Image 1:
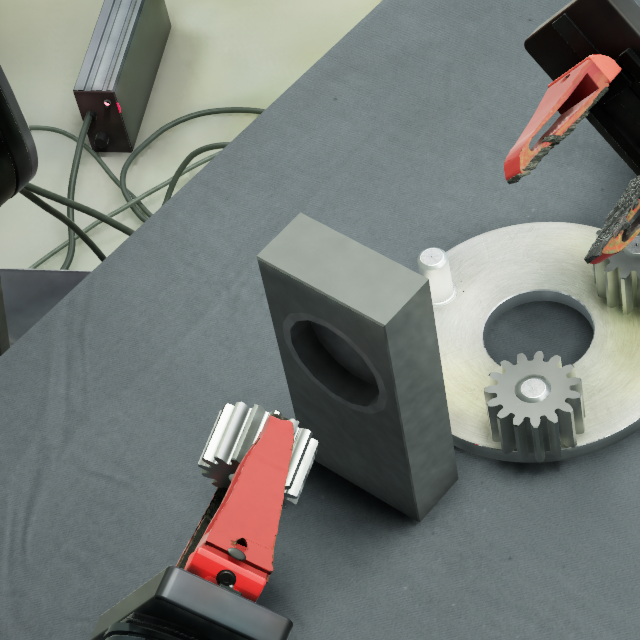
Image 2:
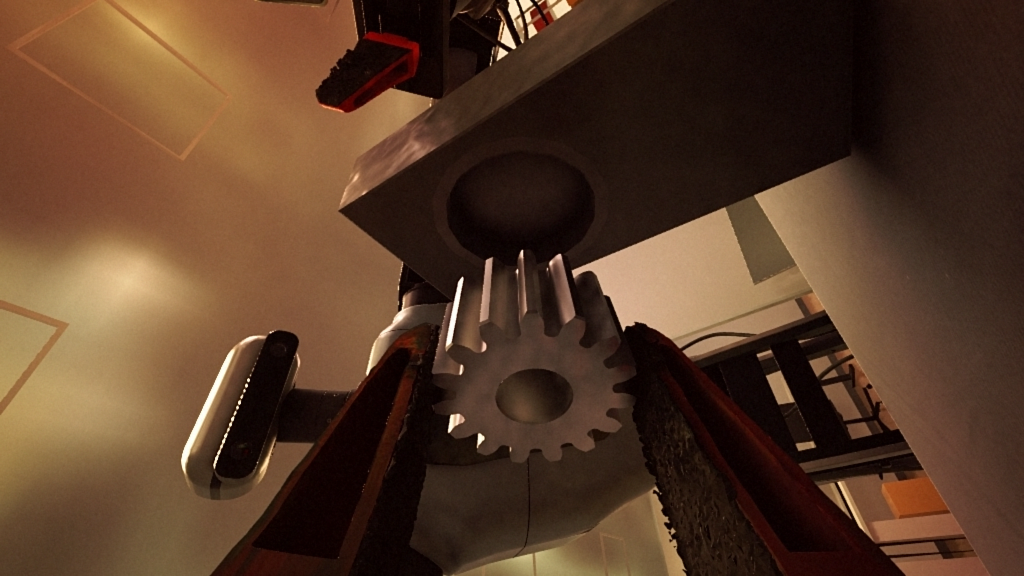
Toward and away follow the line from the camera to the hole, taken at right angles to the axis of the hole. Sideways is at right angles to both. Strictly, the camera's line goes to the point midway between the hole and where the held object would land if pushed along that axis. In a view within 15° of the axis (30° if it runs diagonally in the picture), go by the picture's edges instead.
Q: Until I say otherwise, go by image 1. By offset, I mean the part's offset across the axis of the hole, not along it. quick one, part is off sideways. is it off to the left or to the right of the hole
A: to the left
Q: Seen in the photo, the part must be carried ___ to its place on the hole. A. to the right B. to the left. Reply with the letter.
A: A
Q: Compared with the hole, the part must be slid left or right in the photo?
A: Right
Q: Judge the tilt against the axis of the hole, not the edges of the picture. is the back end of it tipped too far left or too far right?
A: right
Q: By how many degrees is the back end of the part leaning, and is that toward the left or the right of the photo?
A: 20°, toward the right.
